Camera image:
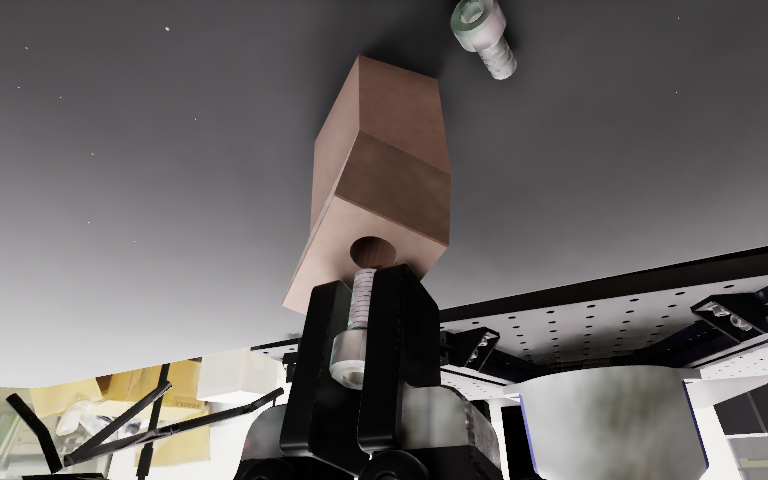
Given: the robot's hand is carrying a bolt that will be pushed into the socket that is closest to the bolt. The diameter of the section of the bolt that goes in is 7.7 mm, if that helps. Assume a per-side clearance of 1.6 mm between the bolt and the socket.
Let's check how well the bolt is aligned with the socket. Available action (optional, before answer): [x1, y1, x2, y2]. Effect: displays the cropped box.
[280, 170, 480, 370]
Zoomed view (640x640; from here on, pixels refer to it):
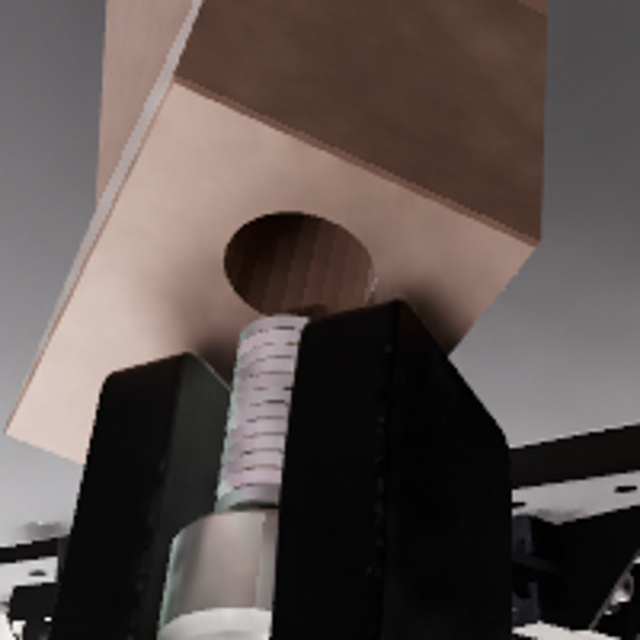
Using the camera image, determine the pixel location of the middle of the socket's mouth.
(299, 270)
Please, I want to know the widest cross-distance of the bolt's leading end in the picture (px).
104 px
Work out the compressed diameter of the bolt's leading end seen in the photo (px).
61 px
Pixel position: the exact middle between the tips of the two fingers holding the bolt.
(320, 409)
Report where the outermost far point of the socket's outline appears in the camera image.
(287, 323)
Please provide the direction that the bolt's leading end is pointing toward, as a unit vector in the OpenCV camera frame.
[0.07, -0.75, 0.66]
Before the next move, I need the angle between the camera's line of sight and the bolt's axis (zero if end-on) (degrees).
54°
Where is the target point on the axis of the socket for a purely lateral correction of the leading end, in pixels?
(296, 280)
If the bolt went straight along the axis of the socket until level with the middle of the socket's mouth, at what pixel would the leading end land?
(292, 336)
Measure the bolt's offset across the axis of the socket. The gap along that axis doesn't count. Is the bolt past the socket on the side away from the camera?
Yes
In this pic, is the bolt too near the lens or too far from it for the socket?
Too far
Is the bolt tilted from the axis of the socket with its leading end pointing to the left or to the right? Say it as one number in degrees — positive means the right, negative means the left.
-5
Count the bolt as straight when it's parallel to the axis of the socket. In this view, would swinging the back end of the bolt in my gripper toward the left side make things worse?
No
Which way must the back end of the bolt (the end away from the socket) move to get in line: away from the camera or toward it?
Toward it
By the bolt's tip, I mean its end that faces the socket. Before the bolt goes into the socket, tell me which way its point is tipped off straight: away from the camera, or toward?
Toward
